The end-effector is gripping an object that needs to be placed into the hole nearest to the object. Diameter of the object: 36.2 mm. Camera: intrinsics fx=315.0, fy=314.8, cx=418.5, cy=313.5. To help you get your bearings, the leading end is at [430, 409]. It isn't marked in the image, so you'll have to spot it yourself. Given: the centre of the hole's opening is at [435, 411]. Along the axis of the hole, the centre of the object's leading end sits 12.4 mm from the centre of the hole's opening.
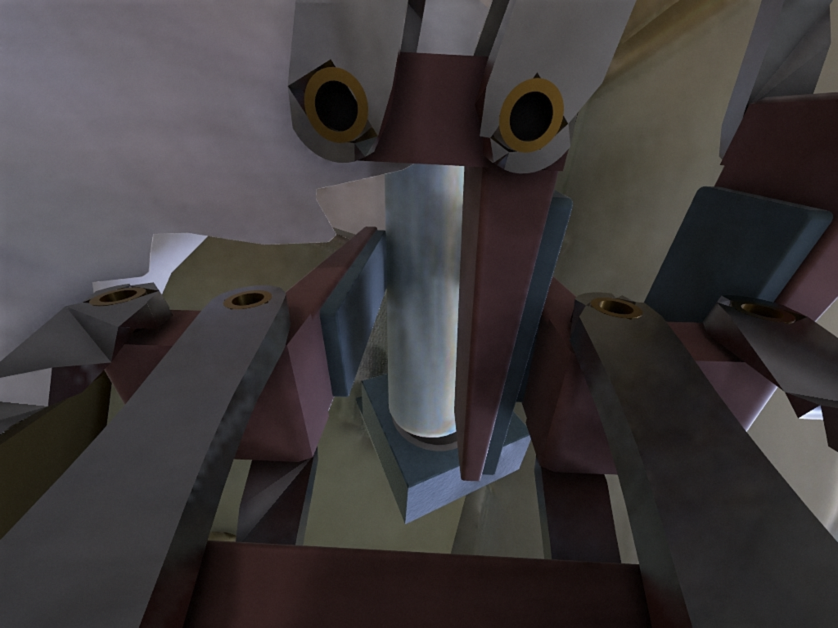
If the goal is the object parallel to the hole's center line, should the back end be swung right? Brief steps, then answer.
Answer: Leading end at [430, 409]
50 mm back along its center line: [431, 302]
If it were straight, that would be at [442, 313]
The difference has a component of 12.5 px left
At about 2.73 px/mm, that's 12.5 / 2.73 = 4.6 mm
Its back end leans asin(4.6 / 50) = 5° that way, so its leading end points right
Final answer: Yes
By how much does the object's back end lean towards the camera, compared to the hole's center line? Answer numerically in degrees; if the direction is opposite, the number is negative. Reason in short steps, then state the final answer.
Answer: Leading end at [430, 409]
50 mm back along its center line: [431, 302]
If it were straight, that would be at [442, 313]
The difference has a component of 11.6 px away from the camera
At about 1.42 px/mm, that's 11.6 / 1.42 = 8.2 mm
Its back end leans asin(8.2 / 50) = 9° that way, so its leading end points towards the camera
Final answer: -9
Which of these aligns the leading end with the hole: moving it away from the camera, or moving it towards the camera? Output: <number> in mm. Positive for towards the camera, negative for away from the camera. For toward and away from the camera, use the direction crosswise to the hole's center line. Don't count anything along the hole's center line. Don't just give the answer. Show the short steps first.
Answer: Leading end at [430, 409], hole at [435, 411]
Gap along the axis ≈ 12.4 mm
Pushed straight in, it lands at [428, 427]
Its miss has a component of 17.1 px towards the camera
Scale that way ≈ 1.72 px/mm
Offset = 17.1 / 1.72 = 9.9 mm
Final answer: -9.9
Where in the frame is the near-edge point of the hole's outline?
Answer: [431, 444]
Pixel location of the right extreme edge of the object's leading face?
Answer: [470, 412]
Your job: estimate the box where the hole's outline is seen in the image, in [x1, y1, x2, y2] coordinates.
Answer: [397, 383, 473, 444]
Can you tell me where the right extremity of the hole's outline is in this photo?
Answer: [473, 417]
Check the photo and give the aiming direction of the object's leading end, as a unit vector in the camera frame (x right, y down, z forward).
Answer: [0.01, 0.92, 0.39]
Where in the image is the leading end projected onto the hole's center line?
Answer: [437, 393]
